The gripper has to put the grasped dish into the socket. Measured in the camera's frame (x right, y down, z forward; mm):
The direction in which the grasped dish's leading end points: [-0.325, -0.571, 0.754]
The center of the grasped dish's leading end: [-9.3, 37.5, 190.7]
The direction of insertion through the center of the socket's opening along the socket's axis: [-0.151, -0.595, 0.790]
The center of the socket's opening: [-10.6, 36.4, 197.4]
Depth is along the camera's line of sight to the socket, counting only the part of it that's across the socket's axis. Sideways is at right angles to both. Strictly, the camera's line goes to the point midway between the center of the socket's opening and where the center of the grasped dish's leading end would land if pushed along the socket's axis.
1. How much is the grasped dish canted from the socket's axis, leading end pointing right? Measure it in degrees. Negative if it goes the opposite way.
-10
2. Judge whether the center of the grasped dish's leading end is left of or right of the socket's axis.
right
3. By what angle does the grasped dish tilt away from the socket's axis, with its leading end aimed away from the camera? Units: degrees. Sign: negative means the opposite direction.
-1
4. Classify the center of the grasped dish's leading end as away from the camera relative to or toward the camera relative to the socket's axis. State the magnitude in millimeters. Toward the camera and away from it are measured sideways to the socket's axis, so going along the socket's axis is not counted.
toward, 3.1 mm
